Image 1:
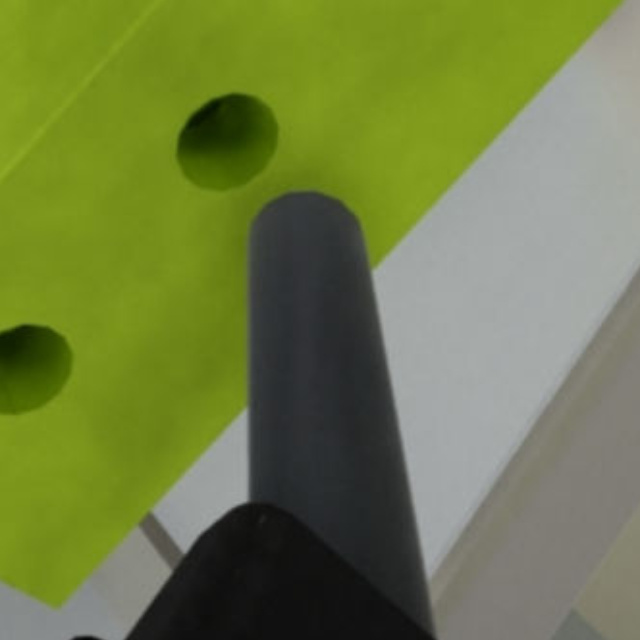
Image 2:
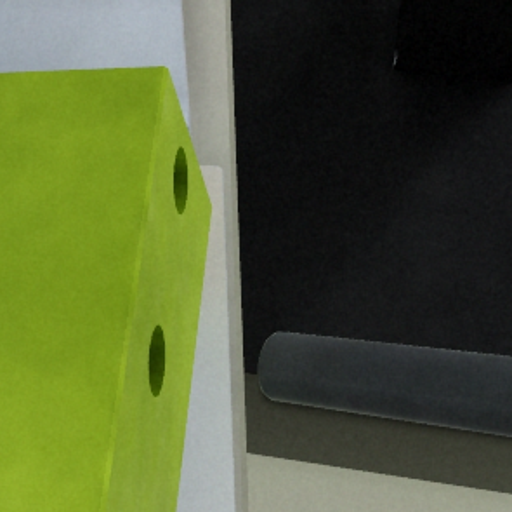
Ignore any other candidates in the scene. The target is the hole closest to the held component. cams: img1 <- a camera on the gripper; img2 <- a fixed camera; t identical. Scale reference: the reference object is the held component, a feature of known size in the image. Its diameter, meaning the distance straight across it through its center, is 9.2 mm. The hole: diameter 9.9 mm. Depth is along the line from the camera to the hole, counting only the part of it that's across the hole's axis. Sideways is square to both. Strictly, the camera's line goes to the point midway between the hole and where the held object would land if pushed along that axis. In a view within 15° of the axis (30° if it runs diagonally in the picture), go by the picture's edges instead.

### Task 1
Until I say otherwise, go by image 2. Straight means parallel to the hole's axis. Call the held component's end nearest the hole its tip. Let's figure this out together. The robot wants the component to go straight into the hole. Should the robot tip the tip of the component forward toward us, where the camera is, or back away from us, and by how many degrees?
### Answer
Forward toward us, 23 degrees.
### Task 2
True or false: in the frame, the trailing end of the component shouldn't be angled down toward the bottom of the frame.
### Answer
True
